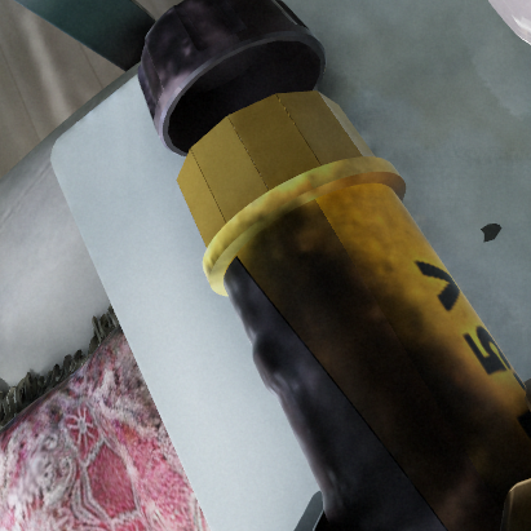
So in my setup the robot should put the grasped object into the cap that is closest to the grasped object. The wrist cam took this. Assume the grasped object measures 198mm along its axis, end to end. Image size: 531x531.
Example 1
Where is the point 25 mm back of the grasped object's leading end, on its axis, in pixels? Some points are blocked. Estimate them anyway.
[308, 236]
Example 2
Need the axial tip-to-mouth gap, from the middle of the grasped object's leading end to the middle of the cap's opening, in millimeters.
18.3
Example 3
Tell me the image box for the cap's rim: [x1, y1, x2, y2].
[168, 40, 320, 155]
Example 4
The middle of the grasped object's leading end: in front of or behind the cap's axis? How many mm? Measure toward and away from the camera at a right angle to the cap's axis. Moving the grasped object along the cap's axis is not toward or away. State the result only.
5.6 mm in front
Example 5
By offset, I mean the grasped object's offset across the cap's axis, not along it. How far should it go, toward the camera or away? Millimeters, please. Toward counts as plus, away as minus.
-5.6 mm
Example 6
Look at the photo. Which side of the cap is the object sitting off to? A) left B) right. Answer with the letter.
A
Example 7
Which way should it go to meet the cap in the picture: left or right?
Right
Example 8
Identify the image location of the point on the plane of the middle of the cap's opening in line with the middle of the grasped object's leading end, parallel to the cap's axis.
[229, 100]
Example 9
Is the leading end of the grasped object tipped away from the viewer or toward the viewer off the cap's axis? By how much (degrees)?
4 deg away
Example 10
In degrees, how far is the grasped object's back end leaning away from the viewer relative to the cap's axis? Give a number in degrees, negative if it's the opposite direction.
-4
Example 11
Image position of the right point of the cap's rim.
[320, 58]
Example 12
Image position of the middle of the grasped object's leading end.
[260, 153]
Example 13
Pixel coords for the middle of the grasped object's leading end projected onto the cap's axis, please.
[277, 154]
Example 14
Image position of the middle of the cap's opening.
[246, 102]
